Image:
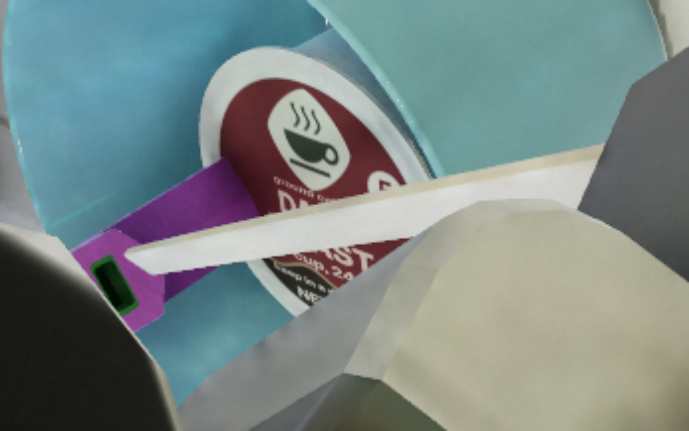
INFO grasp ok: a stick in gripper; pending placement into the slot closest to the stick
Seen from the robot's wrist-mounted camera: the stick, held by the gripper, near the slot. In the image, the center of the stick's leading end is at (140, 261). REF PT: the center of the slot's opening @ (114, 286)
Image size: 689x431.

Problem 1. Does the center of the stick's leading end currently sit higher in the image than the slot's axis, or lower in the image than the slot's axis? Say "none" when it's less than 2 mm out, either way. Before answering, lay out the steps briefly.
Leading end at (140, 261), slot at (114, 286)
Gap along the axis ≈ 2.6 mm
Pushed straight in, it lands at (137, 262)
Its miss has a component of 23.7 px up in the image
Scale that way ≈ 7.66 px/mm
Offset = 23.7 / 7.66 = 3.1 mm
So: Higher
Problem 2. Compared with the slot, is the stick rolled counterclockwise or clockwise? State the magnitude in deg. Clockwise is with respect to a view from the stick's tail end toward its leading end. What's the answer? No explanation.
27° counterclockwise
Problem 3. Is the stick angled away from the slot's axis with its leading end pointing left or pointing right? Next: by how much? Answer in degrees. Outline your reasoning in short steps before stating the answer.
Leading end at (140, 261)
50 mm back along its center line: (240, 244)
If it were straight, that would be at (224, 238)
The difference has a component of 16.3 px right
At about 9.49 px/mm, that's 16.3 / 9.49 = 1.7 mm
Its tail end leans asin(1.7 / 50) = 2° that way, so its leading end points left
So: 2° left
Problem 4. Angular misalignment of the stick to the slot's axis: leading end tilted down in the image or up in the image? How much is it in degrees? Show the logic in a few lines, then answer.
Leading end at (140, 261)
50 mm back along its center line: (240, 244)
If it were straight, that would be at (224, 238)
The difference has a component of 6.4 px down in the image
At about 9.68 px/mm, that's 6.4 / 9.68 = 0.7 mm
Its tail end leans asin(0.7 / 50) = 1° that way, so its leading end points up in the image
So: 1° up
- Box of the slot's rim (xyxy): [92, 258, 136, 313]
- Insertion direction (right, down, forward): [-0.34, 0.15, 0.93]
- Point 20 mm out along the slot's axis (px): (141, 280)
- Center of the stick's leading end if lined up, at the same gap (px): (117, 285)
